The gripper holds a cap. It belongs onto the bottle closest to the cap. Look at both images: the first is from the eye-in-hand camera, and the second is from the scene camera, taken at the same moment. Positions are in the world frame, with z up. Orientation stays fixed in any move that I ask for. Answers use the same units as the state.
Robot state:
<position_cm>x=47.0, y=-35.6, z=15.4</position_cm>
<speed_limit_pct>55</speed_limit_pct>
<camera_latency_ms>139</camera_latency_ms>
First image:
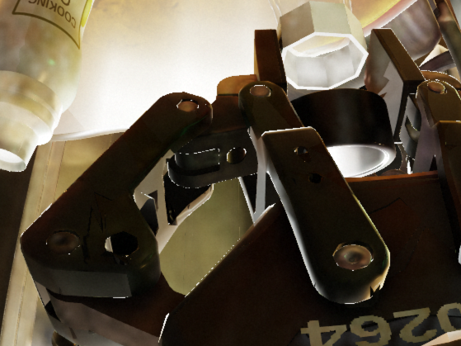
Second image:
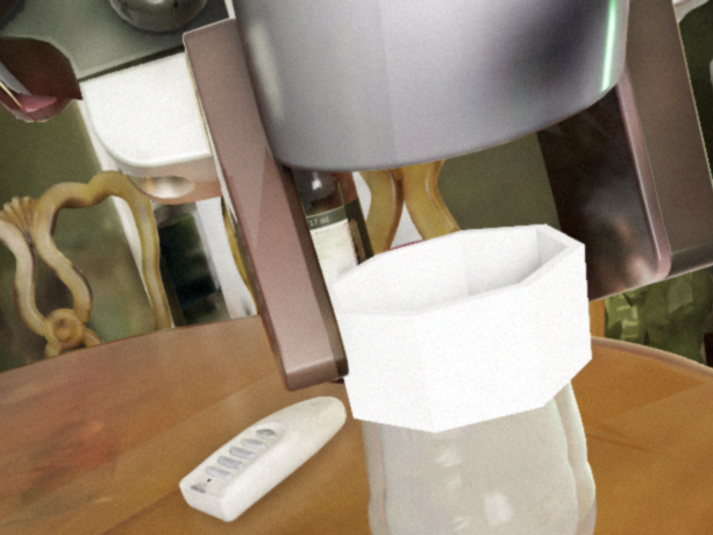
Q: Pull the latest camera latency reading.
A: 139 ms
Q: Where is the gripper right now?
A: x=47.0, y=-35.6, z=15.4
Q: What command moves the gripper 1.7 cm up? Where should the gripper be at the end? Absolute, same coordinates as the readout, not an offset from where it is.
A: x=47.0, y=-35.6, z=17.1
